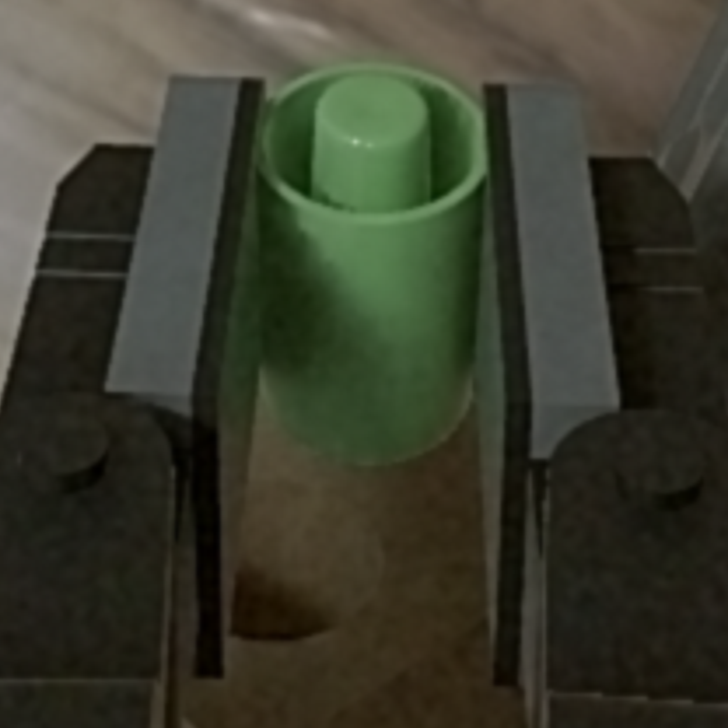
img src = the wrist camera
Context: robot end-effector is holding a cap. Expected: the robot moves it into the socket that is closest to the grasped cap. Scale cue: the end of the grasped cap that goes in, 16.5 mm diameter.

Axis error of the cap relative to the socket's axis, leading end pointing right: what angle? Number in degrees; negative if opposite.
+1

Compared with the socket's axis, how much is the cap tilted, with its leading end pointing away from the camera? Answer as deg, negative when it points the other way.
+7
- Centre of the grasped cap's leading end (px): [366, 385]
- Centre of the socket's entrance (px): [270, 557]
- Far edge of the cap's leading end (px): [366, 309]
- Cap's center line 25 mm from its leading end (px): [372, 127]
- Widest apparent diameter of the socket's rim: 225 px
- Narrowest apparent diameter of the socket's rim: 161 px
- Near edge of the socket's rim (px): [266, 641]
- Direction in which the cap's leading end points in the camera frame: [0.00, 0.85, 0.53]
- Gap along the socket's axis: 16.8 mm
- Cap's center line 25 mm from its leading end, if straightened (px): [377, 99]
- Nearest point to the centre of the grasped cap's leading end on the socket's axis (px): [273, 382]
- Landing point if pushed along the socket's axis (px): [360, 559]
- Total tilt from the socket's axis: 7 degrees
